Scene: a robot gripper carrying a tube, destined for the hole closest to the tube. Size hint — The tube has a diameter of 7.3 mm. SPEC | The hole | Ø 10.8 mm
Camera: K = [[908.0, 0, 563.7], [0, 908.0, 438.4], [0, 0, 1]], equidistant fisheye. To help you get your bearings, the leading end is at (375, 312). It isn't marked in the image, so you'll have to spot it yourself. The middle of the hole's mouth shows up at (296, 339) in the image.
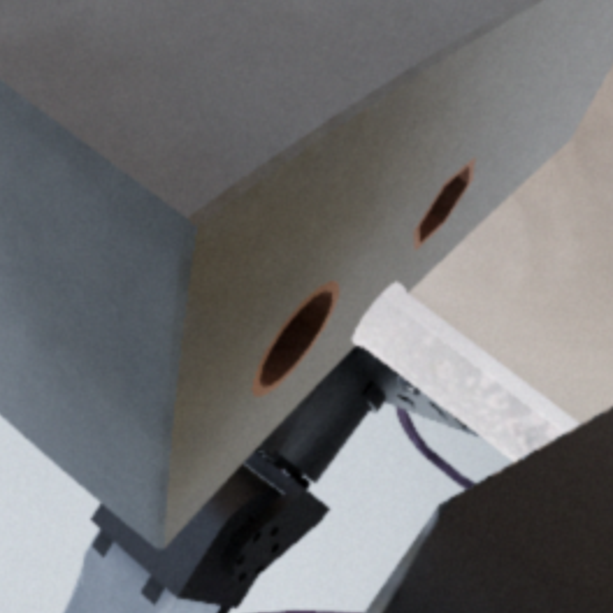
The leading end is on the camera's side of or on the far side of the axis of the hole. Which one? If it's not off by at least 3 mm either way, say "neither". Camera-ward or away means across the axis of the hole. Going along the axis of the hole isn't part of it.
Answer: far side

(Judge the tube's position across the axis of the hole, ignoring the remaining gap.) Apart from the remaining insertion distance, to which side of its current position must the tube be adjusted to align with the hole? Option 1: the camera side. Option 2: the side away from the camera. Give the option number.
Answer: 1

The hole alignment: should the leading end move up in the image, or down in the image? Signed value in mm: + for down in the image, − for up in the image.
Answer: 7

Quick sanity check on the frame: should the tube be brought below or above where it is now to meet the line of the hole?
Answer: Below

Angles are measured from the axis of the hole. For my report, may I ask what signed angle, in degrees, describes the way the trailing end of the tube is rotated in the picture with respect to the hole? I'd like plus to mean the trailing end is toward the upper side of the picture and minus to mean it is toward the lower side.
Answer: -2°

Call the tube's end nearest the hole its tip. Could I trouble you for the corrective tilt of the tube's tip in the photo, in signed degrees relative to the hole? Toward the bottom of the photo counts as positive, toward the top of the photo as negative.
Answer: +2°

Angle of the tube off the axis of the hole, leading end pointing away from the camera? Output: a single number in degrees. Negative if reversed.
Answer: -2

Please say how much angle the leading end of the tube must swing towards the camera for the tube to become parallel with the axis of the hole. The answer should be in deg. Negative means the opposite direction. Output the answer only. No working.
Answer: -2

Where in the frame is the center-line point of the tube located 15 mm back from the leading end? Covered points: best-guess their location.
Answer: (497, 404)

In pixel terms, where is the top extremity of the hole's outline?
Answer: (331, 291)

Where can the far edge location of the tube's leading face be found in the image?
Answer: (380, 316)

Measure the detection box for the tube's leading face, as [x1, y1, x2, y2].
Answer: [352, 281, 399, 341]

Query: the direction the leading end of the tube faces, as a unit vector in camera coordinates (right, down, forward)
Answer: [-0.79, -0.61, -0.07]

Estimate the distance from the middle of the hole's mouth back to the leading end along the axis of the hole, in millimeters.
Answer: 4

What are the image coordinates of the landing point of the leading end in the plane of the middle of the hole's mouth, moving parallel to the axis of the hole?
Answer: (345, 290)

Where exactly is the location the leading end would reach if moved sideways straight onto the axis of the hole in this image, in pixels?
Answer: (328, 362)

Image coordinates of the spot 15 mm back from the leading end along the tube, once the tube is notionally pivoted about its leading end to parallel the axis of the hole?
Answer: (500, 401)

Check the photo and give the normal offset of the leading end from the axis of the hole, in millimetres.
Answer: 8
